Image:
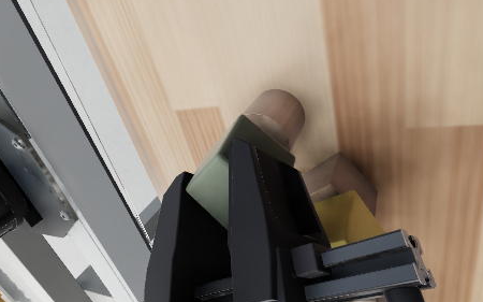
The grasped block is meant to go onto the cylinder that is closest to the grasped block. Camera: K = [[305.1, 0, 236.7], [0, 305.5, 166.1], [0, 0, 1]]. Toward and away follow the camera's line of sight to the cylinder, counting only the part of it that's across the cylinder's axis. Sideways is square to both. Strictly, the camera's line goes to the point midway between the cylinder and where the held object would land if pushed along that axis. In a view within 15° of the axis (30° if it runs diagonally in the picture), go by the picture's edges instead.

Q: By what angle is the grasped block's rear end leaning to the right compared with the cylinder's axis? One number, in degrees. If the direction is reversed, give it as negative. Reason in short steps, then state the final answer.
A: Leading end at x=250, y=155
10 mm back along its center line: x=243, y=170
If it were straight, that would be at x=240, y=168
The difference has a component of 3.6 px to the right
At about 2.62 px/mm, that's 3.6 / 2.62 = 1.4 mm
Its rear end leans asin(1.4 / 10) = 8° that way, so its leading end points to the left
=> 8
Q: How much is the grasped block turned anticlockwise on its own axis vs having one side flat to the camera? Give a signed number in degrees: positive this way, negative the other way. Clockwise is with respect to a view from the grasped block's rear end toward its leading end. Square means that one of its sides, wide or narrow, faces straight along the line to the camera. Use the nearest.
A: -19
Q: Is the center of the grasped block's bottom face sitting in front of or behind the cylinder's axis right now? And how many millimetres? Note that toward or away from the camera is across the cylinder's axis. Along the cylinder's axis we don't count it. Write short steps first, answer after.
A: Leading end at x=250, y=155, cylinder at x=257, y=144
Gap along the axis ≈ 9.2 mm
Pushed straight on, it lands at x=257, y=144
Its miss has a component of 0.5 px toward the viewer
Scale that way ≈ 1.89 px/mm
Offset = 0.5 / 1.89 = 0.3 mm
=> 0.3 mm in front
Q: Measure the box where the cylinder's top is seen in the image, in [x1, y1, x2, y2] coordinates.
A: [227, 113, 289, 172]
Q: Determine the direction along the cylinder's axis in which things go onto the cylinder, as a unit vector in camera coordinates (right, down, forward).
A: [0.40, -0.54, 0.74]
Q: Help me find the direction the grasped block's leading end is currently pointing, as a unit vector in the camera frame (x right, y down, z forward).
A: [0.27, -0.60, 0.76]
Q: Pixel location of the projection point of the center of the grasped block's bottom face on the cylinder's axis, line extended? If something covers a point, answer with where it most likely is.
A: x=249, y=155
